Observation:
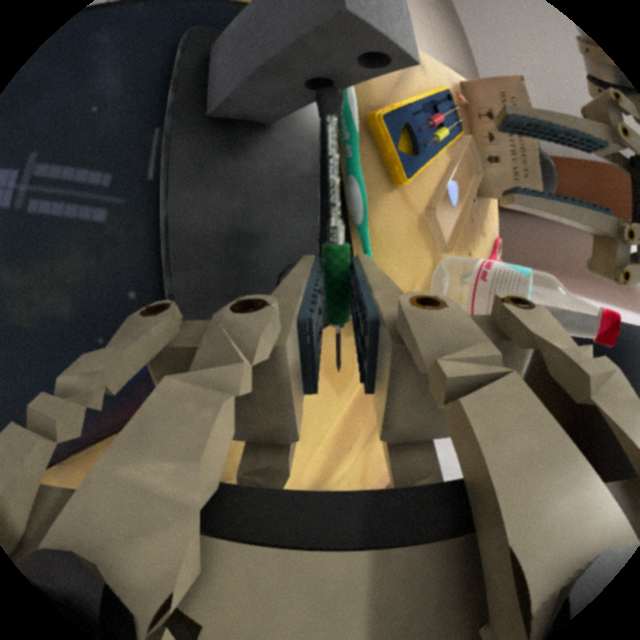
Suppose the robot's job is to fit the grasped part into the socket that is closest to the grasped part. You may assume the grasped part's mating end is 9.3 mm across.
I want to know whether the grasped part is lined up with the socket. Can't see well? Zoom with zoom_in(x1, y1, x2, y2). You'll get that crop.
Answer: zoom_in(250, 30, 420, 200)
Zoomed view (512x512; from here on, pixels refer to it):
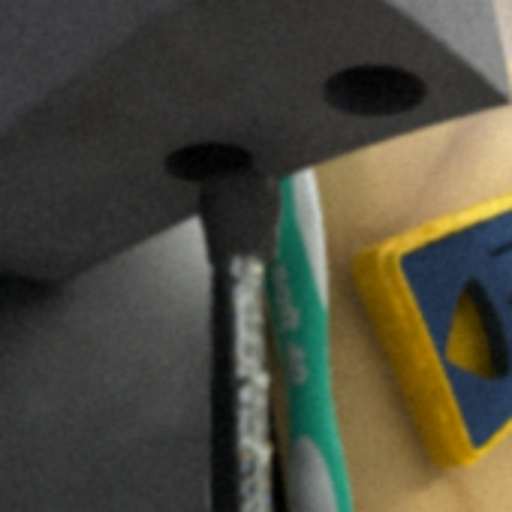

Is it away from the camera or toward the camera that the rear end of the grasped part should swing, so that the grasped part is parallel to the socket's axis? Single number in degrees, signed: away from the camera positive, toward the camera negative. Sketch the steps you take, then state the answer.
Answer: If it were straight, the grasped part would be seen about 62° from end-on
It's seen about 69° from end-on
Its rear end leans 69 - 62 = 7° away from the camera, so its leading end points toward the camera
Answer: -7

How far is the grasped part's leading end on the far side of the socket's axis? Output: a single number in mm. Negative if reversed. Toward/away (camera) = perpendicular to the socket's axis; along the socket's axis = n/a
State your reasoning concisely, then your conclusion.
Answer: Leading end at (238,181), socket at (208,163)
Gap along the axis ≈ 4.6 mm
Pushed straight in, it lands at (236,149)
Its miss has a component of 12.5 px toward the camera
Scale that way ≈ 3.98 px/mm
Offset = 12.5 / 3.98 = 3.1 mm
Answer: -3.1

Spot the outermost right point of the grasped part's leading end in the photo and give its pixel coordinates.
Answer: (281,180)

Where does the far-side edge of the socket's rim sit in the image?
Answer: (210,182)

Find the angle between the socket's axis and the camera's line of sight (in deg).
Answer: 60

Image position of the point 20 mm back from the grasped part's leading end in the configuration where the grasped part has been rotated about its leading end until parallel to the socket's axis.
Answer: (246,339)

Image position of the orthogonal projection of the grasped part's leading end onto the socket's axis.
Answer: (210,194)

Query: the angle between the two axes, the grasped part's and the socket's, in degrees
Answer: 7
